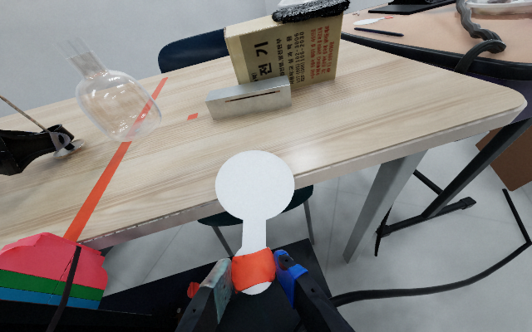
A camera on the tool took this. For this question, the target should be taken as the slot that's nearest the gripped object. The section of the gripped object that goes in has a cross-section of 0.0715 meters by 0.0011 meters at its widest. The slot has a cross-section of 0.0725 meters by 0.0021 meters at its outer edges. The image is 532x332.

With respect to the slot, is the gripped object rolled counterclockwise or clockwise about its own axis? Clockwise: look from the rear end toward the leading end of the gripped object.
Clockwise
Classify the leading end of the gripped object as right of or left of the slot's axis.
Right
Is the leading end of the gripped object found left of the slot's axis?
No
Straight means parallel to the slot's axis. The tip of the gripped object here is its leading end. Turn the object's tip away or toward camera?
away
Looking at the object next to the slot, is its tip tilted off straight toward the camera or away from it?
Its tip is tilted off toward the camera.
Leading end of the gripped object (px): (256, 150)
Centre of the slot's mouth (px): (252, 96)
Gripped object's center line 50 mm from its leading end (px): (255, 196)
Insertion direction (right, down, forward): [-0.03, -0.72, 0.70]
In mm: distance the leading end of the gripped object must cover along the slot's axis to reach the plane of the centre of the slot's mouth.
Hard to tell at this size: about 127 to 157 mm. A closer look would settle it.
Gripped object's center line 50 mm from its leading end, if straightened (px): (255, 190)
